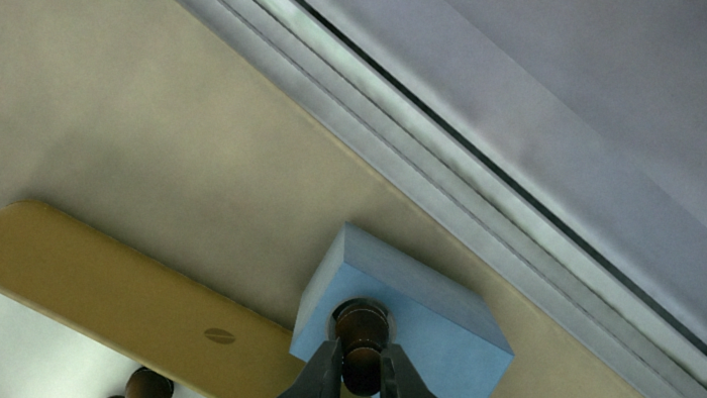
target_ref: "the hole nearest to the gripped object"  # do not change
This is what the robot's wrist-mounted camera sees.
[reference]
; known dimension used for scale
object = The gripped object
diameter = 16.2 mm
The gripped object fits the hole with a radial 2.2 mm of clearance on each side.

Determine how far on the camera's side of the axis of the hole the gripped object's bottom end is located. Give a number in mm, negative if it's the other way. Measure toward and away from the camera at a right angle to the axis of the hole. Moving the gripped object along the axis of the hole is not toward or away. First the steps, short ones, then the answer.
Leading end at (361, 325), hole at (360, 330)
Gap along the axis ≈ 1.7 mm
Pushed straight in, it lands at (361, 322)
Its miss has a component of 7.5 px nearer to the camera
Scale that way ≈ 3.11 px/mm
Offset = 7.5 / 3.11 = 2.4 mm
So: 2.4
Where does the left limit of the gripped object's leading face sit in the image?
(335, 326)
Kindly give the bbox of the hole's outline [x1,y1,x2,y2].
[327, 298, 393, 361]
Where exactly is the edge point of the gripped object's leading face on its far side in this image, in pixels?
(362, 350)
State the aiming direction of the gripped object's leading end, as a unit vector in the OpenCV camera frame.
[-0.02, -0.09, 1.00]
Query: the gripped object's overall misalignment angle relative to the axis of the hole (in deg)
1
